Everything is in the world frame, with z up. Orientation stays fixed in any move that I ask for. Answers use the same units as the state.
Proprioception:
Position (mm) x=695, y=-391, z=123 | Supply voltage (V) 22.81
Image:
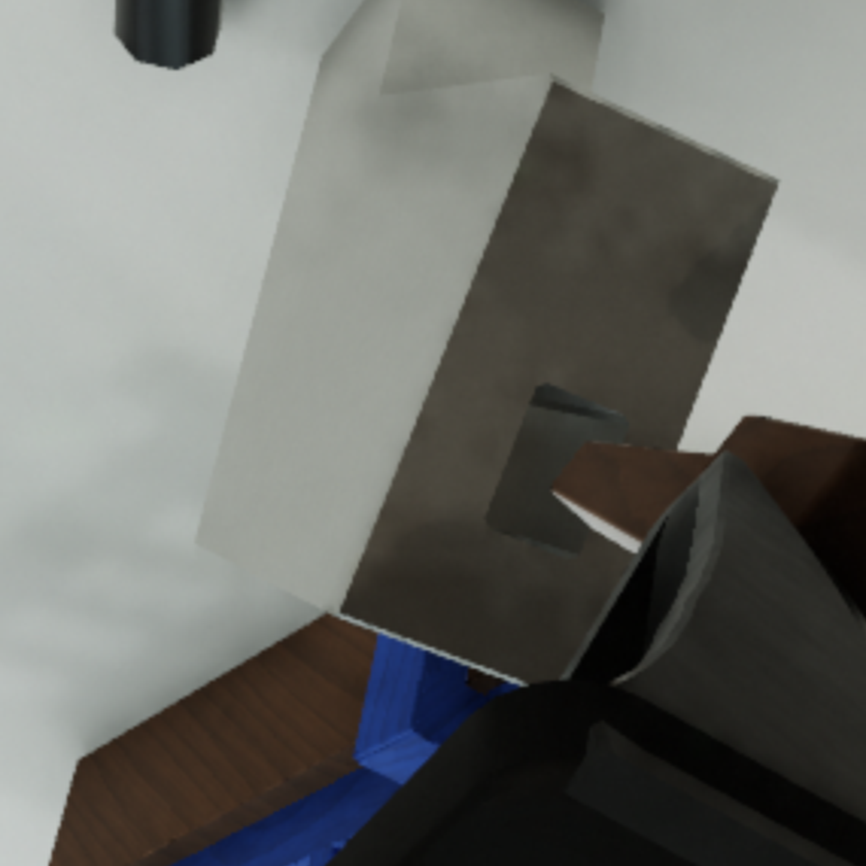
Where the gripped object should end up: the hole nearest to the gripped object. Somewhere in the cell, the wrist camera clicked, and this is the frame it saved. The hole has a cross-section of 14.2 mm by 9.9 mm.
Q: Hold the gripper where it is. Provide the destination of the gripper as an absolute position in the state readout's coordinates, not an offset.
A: x=695, y=-391, z=123
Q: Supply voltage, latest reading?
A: 22.81 V
